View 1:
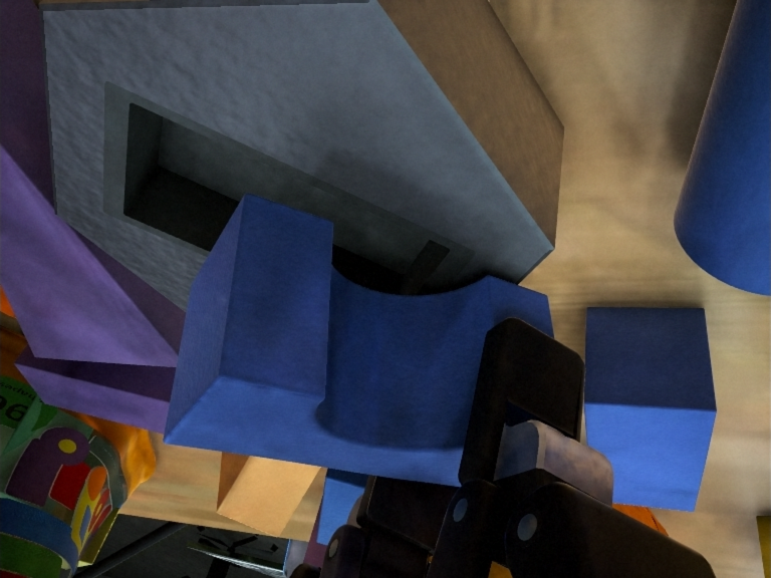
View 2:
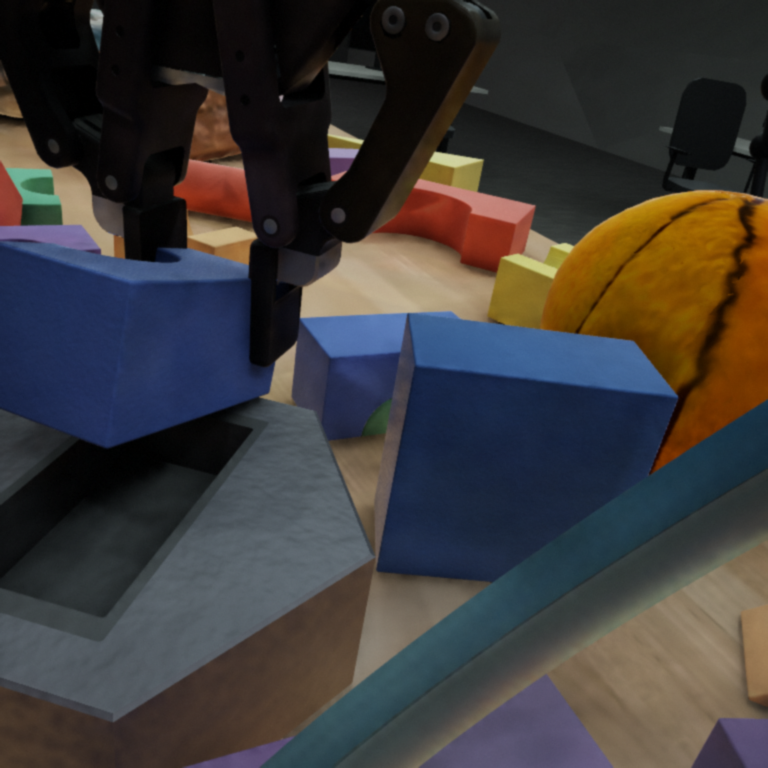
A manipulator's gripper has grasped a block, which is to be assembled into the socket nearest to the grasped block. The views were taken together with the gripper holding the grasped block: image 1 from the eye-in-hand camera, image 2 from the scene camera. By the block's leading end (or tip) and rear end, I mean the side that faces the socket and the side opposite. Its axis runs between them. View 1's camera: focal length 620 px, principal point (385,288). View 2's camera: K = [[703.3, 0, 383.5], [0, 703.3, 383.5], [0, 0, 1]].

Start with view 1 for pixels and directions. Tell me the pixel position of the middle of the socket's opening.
(277,231)
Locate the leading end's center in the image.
(372,288)
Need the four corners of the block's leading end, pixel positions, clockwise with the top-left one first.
(246,189), (549,293), (455,353), (190,282)
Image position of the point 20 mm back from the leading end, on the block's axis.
(372,367)
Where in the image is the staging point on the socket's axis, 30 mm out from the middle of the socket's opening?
(231,329)
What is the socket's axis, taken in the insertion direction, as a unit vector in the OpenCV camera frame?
[0.22, -0.76, 0.61]
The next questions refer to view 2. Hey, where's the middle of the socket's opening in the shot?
(119,485)
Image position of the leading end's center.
(145,396)
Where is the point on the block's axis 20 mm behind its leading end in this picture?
(156,326)
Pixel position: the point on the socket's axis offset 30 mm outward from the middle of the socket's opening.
(115,378)
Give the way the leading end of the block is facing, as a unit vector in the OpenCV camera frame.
[-0.23, 0.95, 0.23]
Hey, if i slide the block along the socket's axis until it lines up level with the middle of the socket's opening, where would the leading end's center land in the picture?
(145,428)
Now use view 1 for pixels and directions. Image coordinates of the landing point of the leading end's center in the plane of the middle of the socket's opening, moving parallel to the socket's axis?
(382,256)
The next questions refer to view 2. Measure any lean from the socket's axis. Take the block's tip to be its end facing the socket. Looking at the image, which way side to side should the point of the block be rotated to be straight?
Right
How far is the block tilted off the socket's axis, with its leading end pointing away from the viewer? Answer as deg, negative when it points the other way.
-11.9
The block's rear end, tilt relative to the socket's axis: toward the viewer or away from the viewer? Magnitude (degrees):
11.9° away
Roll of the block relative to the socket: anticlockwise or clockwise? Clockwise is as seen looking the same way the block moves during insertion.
clockwise
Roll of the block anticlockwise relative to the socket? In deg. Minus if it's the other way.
-9.0
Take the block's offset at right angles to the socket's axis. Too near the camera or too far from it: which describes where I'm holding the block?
Too far from it.
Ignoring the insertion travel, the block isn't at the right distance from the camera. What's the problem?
It's too far from the camera.
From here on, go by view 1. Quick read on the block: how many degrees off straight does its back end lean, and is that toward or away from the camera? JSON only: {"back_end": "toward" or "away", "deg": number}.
{"back_end": "away", "deg": 2.8}
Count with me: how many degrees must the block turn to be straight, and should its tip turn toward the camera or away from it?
2.8 degrees, away from the camera.
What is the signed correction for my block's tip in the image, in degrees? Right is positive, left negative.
14.6°
